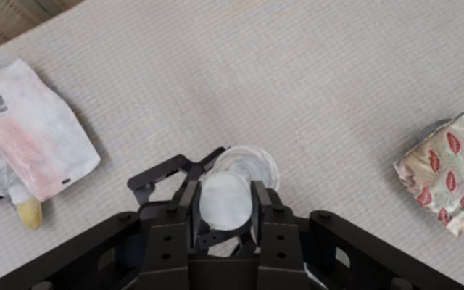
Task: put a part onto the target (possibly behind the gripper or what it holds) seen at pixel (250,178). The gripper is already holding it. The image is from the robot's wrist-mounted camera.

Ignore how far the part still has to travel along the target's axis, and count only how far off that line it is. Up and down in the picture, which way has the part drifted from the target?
Down

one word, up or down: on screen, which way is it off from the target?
down

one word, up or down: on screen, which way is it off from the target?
down

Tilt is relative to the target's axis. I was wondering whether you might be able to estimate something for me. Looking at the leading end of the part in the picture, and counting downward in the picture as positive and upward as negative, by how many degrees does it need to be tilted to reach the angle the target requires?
+25°

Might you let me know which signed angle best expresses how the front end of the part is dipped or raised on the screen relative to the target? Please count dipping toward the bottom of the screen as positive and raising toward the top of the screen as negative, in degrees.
-25°

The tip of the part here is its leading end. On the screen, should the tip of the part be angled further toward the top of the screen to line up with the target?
No

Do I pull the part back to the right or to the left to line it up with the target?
right

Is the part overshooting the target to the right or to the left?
left

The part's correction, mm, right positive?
16.0 mm
